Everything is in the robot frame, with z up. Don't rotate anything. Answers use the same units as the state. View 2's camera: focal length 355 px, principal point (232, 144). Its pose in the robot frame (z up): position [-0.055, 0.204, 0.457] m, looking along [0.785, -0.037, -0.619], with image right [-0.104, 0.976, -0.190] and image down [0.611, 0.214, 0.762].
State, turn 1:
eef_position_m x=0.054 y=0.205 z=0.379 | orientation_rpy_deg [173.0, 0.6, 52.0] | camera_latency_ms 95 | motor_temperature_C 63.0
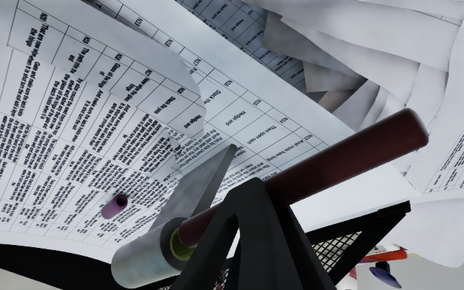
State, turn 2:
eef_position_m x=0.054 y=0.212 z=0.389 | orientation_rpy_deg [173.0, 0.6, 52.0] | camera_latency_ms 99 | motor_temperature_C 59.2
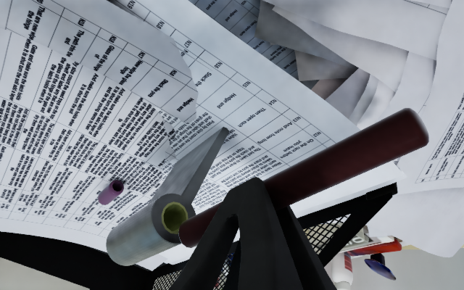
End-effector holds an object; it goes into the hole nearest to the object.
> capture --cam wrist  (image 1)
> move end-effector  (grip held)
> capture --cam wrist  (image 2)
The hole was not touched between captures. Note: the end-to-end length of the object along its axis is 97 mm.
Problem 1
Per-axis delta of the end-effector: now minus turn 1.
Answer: x=0.000 y=0.007 z=0.010
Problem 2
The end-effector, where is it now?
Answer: x=0.054 y=0.212 z=0.389
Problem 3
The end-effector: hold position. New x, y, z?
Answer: x=0.054 y=0.212 z=0.389
